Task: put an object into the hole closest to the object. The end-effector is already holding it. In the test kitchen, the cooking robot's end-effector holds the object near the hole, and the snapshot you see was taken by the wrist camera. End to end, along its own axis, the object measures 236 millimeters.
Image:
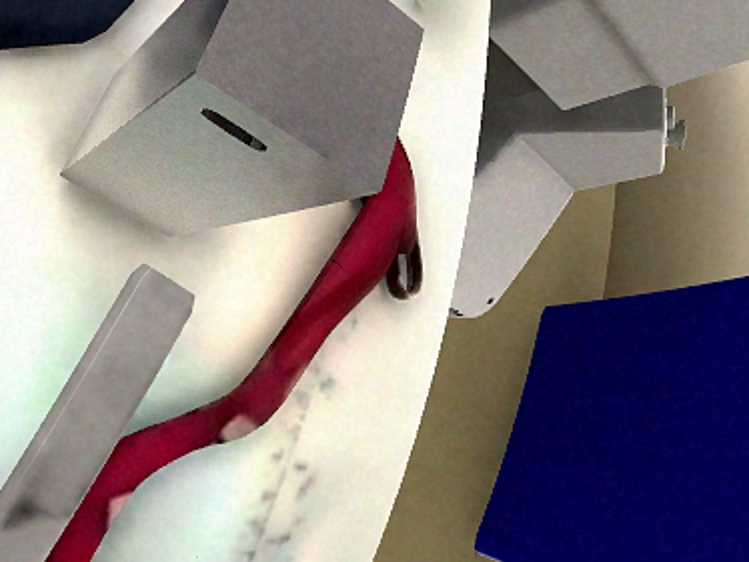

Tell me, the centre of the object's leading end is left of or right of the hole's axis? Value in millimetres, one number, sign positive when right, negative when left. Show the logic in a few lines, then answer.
Leading end at [169, 280], hole at [234, 130]
Gap along the axis ≈ 26.7 mm
Pushed straight in, it lands at [235, 132]
Its miss has a component of 1.5 px right
Scale that way ≈ 6.08 px/mm
Offset = 1.5 / 6.08 = 0.2 mm
Answer: 0.2
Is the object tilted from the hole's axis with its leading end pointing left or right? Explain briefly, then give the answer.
Leading end at [169, 280]
30 mm back along its center line: [68, 452]
If it were straight, that would be at [84, 460]
The difference has a component of 17.2 px left
At about 6.92 px/mm, that's 17.2 / 6.92 = 2.5 mm
Its rear end leans asin(2.5 / 30) = 5° that way, so its leading end points right
Answer: Right
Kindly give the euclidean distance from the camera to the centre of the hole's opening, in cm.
10.1 cm
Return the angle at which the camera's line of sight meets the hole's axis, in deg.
65
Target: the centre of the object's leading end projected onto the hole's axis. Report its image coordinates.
[168, 278]
